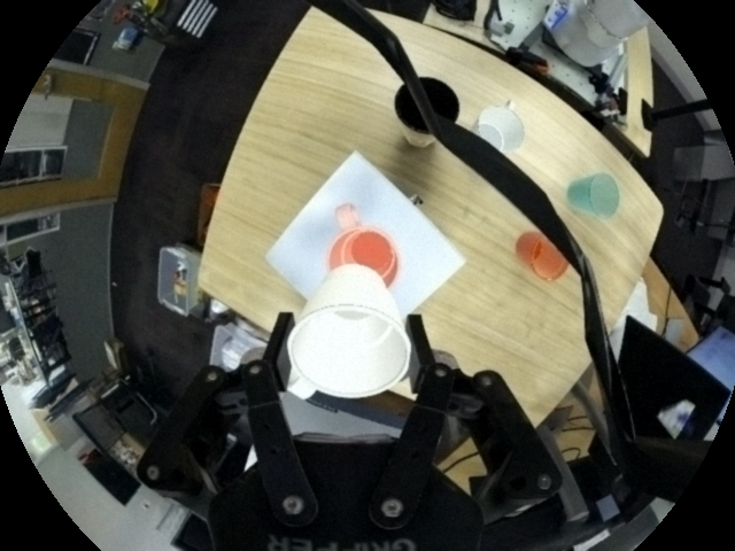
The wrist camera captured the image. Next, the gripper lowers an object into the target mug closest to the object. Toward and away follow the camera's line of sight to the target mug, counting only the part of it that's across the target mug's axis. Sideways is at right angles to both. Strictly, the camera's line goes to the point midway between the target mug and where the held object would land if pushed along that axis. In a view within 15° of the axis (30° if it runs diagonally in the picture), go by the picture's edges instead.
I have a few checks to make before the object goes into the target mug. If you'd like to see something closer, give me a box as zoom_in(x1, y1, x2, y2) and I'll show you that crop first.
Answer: zoom_in(280, 190, 490, 400)
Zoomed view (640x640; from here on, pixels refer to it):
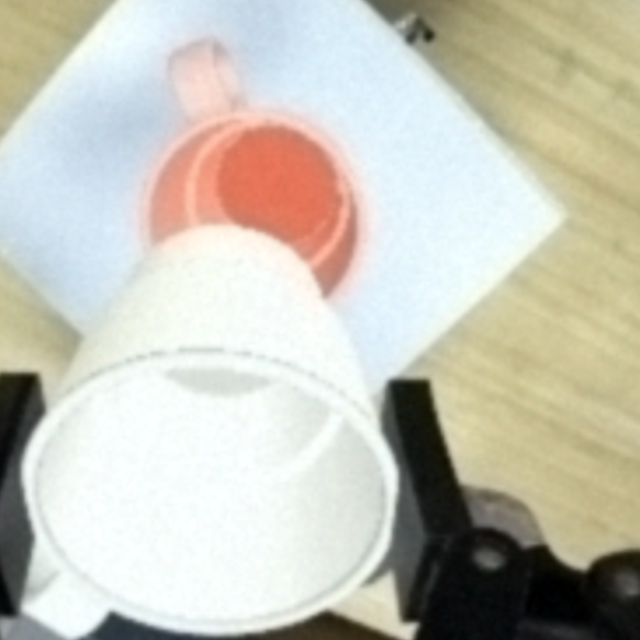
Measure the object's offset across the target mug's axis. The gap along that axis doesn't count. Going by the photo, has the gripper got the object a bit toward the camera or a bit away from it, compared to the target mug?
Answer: A bit away from the camera, 11.8 mm.
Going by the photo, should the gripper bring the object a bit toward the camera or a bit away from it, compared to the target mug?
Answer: A bit toward the camera, 11.8 mm.
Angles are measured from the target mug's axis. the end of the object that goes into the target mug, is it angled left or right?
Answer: left
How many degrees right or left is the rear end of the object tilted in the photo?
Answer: 11° right.
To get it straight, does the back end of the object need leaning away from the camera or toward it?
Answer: Toward the camera
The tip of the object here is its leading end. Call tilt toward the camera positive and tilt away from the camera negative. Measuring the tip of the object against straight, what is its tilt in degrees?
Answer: +5°
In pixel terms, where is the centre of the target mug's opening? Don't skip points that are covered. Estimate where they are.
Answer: x=250, y=226
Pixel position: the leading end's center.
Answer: x=222, y=316
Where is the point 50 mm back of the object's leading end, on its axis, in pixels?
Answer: x=213, y=455
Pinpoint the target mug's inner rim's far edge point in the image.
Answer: x=202, y=312
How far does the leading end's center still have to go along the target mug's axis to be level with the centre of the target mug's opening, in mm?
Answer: Unclear from this far: roughly 23 to 46 mm. A closer look would settle it.
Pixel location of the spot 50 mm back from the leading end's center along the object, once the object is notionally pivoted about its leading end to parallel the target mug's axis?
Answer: x=173, y=411
